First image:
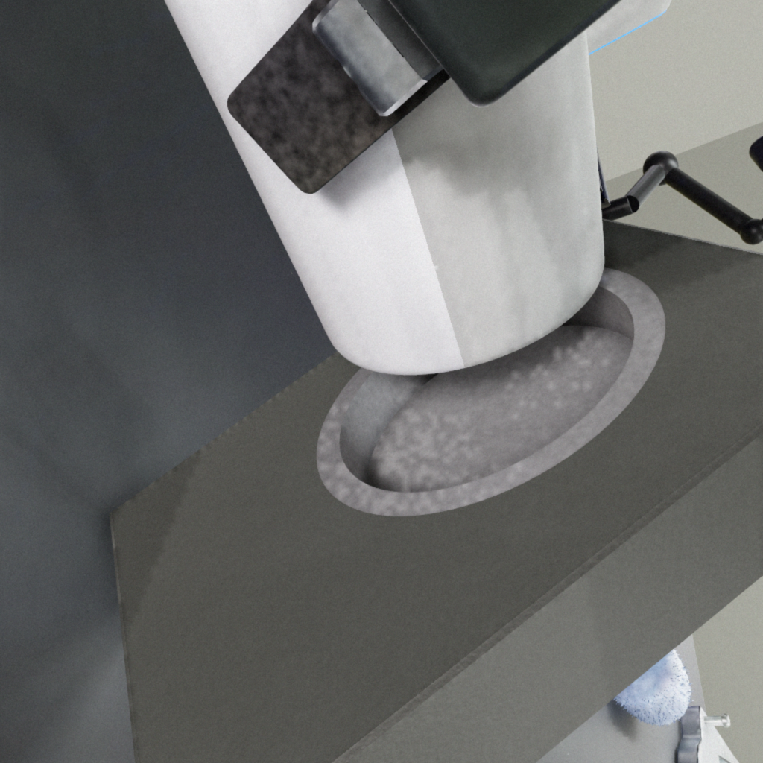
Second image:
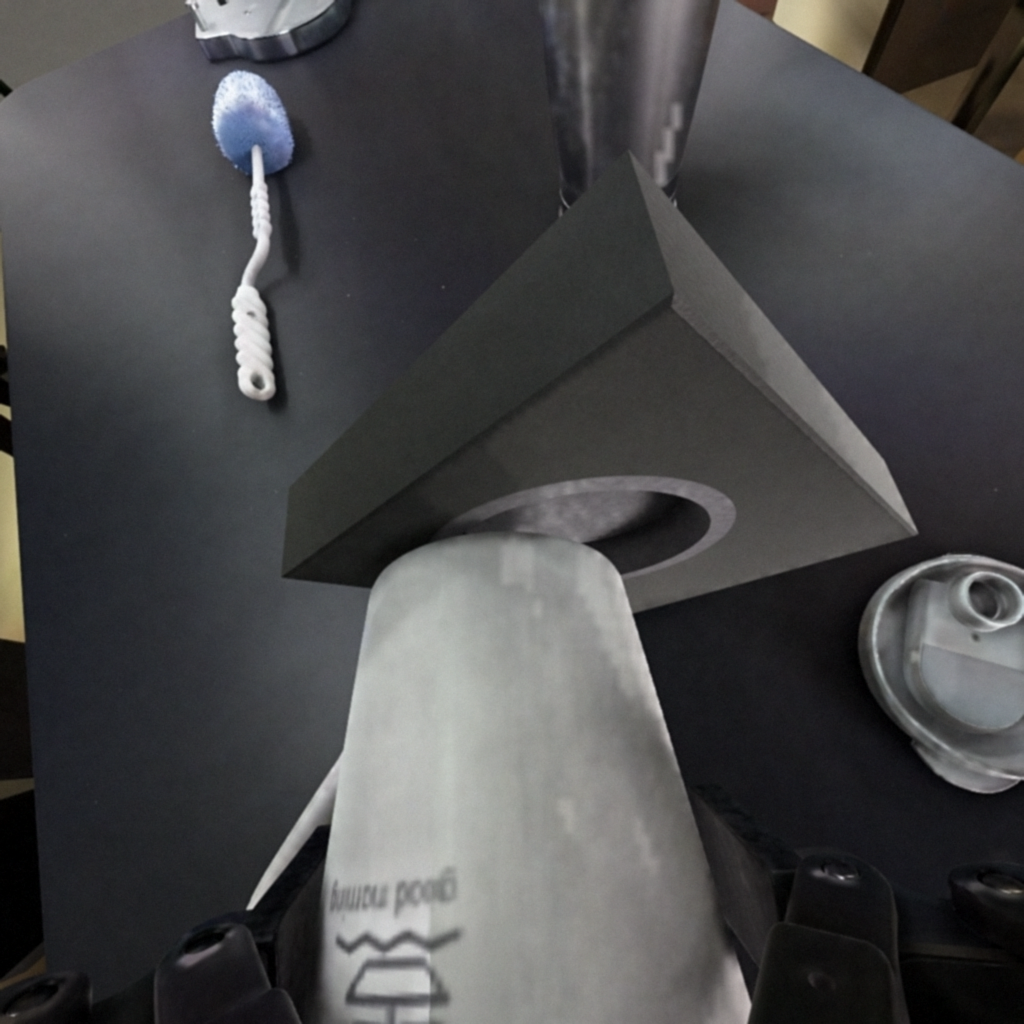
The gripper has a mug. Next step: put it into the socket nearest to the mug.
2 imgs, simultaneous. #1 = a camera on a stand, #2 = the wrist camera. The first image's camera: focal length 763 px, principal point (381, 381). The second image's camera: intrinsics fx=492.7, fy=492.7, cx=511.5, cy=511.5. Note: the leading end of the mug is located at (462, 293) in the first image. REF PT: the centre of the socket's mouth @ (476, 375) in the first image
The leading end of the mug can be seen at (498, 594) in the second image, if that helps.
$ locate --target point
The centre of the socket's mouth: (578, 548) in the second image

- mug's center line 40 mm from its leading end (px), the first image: (419, 146)
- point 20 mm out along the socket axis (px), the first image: (439, 309)
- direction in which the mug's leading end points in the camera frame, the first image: [0.30, 0.77, 0.56]
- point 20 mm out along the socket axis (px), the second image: (590, 617)
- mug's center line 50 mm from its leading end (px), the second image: (513, 790)
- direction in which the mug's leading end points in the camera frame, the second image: [-0.08, -0.81, 0.57]
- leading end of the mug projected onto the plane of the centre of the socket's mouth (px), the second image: (495, 564)
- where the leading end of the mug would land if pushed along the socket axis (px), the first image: (477, 321)
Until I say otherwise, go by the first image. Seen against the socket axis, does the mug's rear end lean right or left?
right
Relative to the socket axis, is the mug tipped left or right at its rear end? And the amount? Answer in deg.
right, 10 degrees
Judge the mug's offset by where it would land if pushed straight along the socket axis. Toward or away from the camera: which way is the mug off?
Away from the camera
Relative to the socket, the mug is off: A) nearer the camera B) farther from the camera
B
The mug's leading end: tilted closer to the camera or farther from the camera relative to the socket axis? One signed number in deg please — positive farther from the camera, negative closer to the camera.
5
